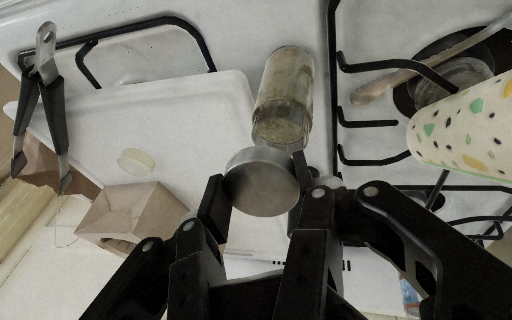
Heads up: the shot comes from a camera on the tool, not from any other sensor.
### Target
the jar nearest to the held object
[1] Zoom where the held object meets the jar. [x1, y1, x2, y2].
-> [200, 80, 340, 220]
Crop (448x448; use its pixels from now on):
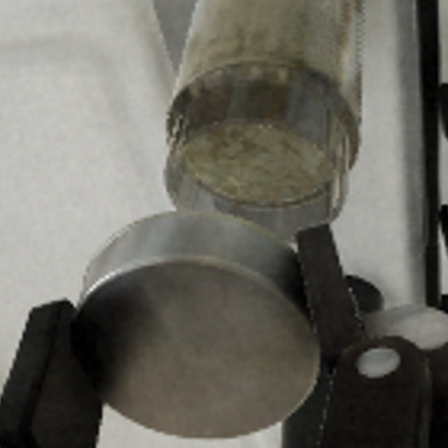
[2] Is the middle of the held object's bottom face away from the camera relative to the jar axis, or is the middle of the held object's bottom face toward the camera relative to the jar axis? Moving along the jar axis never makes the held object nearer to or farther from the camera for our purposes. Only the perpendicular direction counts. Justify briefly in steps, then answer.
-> Leading end at (200, 308), jar at (253, 189)
Gap along the axis ≈ 30.2 mm
Pushed straight on, it lands at (221, 193)
Its miss has a component of 9.3 px away from the camera
Scale that way ≈ 3.26 px/mm
Offset = 9.3 / 3.26 = 2.9 mm
Final answer: Away
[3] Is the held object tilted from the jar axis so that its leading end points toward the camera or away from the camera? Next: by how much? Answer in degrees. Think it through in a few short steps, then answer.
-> If it were straight, the held object would be seen about 55° from end-on
It's seen about 41° from end-on
Its rear end leans 55 - 41 = 14° toward the camera, so its leading end points away from the camera
Final answer: Away, 14°
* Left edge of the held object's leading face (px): (83, 289)
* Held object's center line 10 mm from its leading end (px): (194, 344)
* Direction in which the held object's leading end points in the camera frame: [0.14, -0.60, 0.79]
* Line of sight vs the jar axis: 46°
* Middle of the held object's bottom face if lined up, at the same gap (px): (236, 305)
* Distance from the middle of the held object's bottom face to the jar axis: 7.2 mm
